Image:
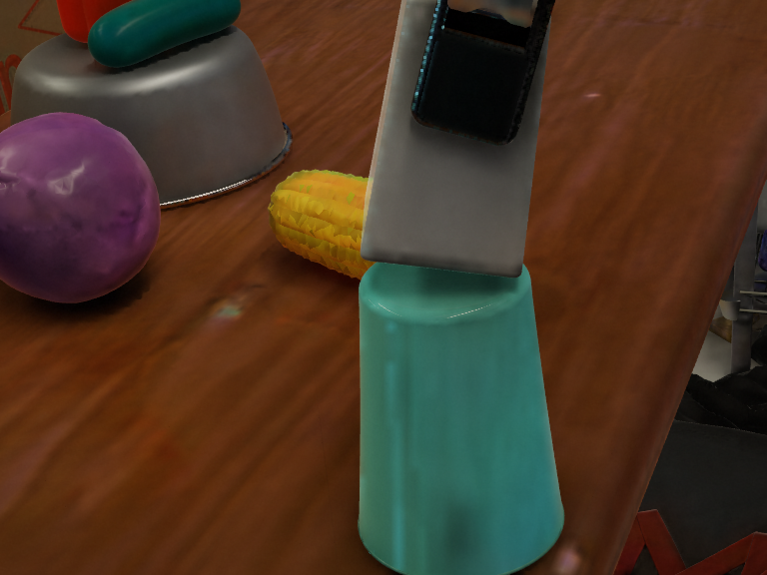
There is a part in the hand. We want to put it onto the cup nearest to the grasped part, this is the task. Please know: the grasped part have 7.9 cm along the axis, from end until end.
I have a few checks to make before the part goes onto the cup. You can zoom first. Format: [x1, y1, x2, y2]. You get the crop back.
[270, 50, 550, 330]
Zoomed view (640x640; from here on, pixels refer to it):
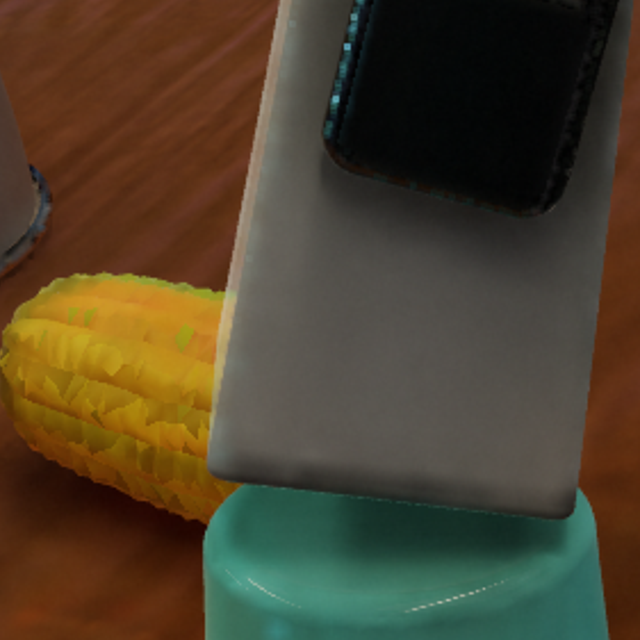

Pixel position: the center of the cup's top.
(397, 514)

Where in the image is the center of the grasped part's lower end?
(386, 429)

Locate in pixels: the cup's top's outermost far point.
(391, 432)

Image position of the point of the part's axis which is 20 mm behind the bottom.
(415, 239)

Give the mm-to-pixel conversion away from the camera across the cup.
4.6

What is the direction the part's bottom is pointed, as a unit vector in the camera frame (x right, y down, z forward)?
[-0.12, 0.89, 0.44]

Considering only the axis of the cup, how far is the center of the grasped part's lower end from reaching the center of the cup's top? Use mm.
6.5 mm

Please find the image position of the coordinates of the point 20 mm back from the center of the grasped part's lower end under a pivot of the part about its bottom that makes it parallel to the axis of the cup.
(373, 239)

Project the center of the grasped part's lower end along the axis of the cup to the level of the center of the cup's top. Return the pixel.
(390, 489)

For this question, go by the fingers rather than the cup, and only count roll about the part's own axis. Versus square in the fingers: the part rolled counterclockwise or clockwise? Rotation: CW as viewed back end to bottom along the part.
Counterclockwise

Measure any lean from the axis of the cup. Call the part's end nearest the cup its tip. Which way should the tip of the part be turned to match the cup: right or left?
Right

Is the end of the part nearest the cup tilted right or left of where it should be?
left

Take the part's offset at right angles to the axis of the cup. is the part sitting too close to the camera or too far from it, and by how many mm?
too far from the camera, 5.6 mm

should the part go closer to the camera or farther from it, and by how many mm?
closer to the camera, 5.6 mm

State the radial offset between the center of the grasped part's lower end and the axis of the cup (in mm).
5.6 mm
